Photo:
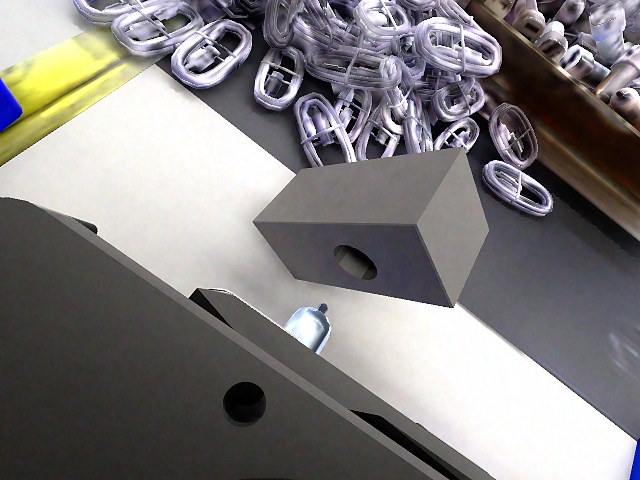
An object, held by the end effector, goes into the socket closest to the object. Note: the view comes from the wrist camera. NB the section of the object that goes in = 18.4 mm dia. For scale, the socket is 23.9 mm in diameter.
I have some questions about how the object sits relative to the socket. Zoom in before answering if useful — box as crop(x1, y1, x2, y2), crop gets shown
crop(260, 210, 410, 360)
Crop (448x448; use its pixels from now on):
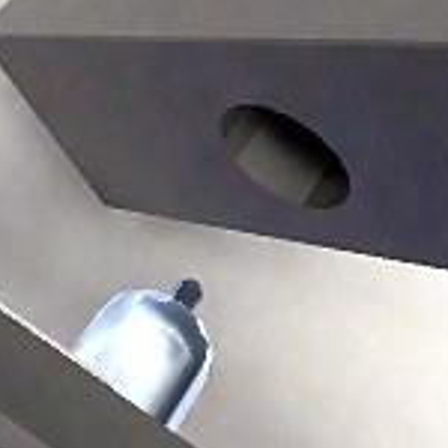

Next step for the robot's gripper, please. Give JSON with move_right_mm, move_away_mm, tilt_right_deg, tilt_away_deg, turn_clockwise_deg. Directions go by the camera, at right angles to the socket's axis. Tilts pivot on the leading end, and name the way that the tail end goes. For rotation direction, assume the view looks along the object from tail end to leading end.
{"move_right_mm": 0.5, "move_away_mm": -0.1, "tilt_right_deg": -1, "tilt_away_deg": 1, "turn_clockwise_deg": 0}

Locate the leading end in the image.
[194, 282]

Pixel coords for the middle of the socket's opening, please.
[283, 158]

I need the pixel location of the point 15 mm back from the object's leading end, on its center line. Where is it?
[140, 364]

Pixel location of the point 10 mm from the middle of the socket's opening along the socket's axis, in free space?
[251, 204]

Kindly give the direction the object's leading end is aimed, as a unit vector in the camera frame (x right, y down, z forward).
[0.52, -0.69, 0.50]

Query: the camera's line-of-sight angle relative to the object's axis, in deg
68°

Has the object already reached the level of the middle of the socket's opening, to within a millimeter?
no

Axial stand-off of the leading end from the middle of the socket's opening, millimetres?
26.0 mm

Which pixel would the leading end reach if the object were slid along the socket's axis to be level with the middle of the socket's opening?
[280, 156]

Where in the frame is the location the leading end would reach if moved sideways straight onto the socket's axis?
[197, 283]

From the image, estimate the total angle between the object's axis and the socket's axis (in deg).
1°

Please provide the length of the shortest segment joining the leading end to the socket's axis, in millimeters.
0.5 mm
